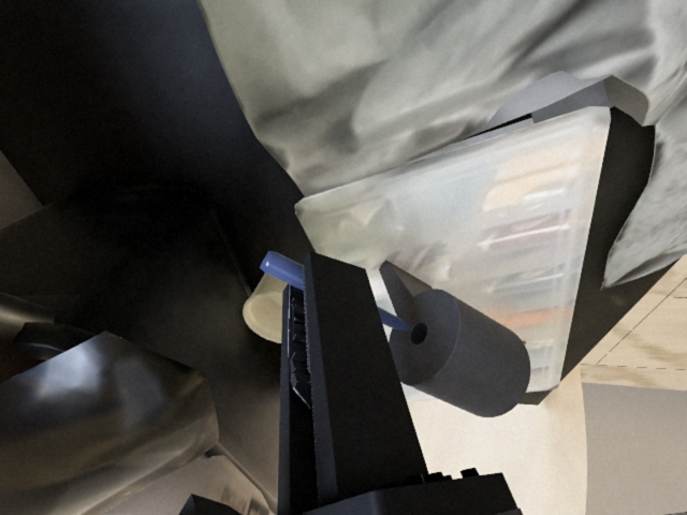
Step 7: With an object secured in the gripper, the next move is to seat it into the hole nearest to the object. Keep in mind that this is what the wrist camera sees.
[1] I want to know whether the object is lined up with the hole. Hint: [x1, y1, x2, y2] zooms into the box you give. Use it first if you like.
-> [360, 260, 470, 370]
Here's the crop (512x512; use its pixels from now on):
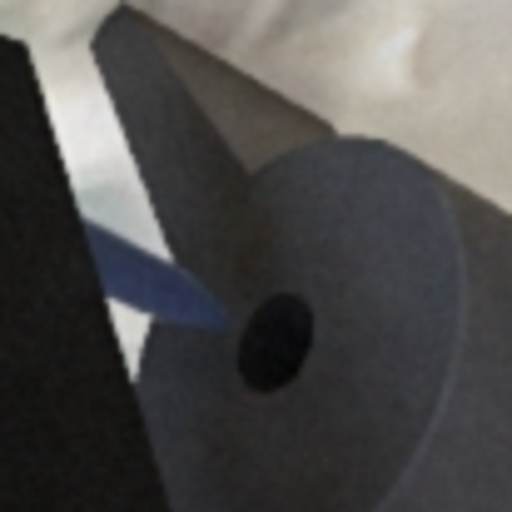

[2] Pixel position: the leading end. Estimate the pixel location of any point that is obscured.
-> [225, 321]

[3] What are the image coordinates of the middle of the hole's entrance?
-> [275, 341]

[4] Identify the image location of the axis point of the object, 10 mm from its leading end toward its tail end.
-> [150, 285]

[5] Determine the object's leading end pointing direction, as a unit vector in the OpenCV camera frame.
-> [0.85, 0.45, 0.27]

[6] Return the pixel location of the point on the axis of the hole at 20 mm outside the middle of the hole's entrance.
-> [128, 265]

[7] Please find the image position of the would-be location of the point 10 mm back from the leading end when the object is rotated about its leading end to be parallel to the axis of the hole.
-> [152, 283]

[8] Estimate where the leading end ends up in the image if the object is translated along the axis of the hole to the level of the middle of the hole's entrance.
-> [265, 341]

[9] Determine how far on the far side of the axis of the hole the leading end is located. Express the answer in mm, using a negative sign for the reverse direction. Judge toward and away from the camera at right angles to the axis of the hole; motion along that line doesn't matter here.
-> 1.5

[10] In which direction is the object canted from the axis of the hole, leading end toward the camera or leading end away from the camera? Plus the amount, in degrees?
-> toward, 1.1°
